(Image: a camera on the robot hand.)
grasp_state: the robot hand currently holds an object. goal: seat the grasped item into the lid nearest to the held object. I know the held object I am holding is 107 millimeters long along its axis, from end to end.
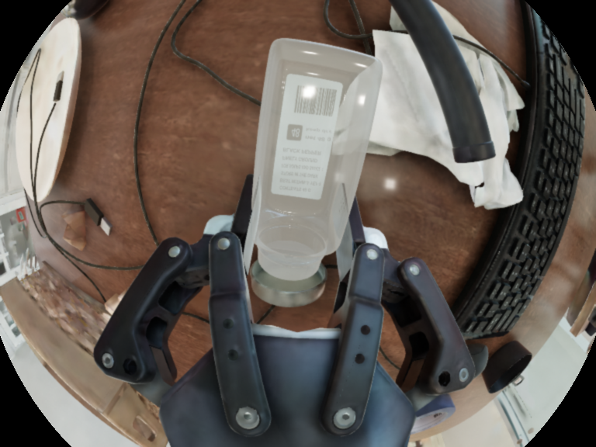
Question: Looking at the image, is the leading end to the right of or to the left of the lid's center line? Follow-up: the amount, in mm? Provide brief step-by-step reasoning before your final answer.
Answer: Leading end at [289, 258], lid at [289, 269]
Gap along the axis ≈ 6.0 mm
Pushed straight in, it lands at [288, 267]
Its miss has a component of 0.4 px left
Scale that way ≈ 1.7 px/mm
Offset = 0.4 / 1.7 = 0.2 mm
=> 0.2 mm left
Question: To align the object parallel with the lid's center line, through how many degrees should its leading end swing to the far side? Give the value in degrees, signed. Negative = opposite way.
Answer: -11
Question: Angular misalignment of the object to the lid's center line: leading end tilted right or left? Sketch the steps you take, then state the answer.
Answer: Leading end at [289, 258]
50 mm back along its center line: [303, 175]
If it were straight, that would be at [294, 171]
The difference has a component of 9.0 px right
At about 2.03 px/mm, that's 9.0 / 2.03 = 4.4 mm
Its tail end leans asin(4.4 / 50) = 5° that way, so its leading end points left
=> Left
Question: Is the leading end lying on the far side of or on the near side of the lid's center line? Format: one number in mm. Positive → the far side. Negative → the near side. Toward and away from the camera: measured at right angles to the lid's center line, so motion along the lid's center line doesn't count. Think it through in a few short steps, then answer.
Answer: Leading end at [289, 258], lid at [289, 269]
Gap along the axis ≈ 6.0 mm
Pushed straight in, it lands at [288, 267]
Its miss has a component of 2.2 px to the far side
Scale that way ≈ 0.85 px/mm
Offset = 2.2 / 0.85 = 2.6 mm
=> 2.6
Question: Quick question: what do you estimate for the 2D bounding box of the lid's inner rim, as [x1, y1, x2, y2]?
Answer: [252, 254, 325, 290]
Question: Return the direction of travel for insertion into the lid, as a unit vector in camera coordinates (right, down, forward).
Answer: [-0.06, 0.95, 0.31]
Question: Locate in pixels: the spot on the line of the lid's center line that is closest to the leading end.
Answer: [289, 260]
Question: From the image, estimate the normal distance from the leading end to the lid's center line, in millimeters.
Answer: 2.6
